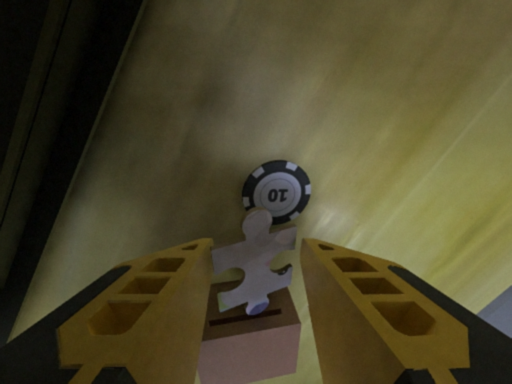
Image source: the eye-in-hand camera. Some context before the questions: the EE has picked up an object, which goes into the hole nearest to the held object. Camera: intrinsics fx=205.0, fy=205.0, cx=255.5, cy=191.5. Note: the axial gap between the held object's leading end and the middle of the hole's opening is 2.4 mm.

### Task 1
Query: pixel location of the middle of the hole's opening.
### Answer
(245, 317)
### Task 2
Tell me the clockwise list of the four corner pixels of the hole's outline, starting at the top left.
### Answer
(208, 320), (280, 308), (282, 313), (208, 326)
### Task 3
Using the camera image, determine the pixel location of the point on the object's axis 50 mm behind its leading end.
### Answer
(256, 246)
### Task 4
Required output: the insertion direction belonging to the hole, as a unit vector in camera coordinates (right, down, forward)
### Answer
[0.02, 0.91, 0.42]
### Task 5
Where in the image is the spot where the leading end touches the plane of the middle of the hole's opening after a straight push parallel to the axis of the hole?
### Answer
(256, 314)
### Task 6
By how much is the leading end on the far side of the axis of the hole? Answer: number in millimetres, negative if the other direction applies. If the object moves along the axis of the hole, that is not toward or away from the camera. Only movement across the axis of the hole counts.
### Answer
+1.2
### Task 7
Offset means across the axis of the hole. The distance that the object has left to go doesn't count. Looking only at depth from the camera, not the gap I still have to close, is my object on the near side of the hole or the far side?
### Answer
It's on the far side.
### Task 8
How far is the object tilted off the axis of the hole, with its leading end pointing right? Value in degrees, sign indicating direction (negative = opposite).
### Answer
-1
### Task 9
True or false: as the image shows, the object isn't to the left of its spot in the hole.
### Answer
True
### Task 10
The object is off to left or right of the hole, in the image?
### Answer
Right
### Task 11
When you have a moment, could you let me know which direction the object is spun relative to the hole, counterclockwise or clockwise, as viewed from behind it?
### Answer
Counterclockwise
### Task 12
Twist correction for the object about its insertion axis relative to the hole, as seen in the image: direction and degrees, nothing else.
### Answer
clockwise 13°
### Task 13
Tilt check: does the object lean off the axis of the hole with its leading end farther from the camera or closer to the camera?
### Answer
farther
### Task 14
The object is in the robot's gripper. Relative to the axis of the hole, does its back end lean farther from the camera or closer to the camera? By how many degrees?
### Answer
closer, 3°
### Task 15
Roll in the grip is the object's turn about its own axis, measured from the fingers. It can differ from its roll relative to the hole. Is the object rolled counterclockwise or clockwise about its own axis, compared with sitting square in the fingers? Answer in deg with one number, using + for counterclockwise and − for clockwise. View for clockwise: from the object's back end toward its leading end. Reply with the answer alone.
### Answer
+22
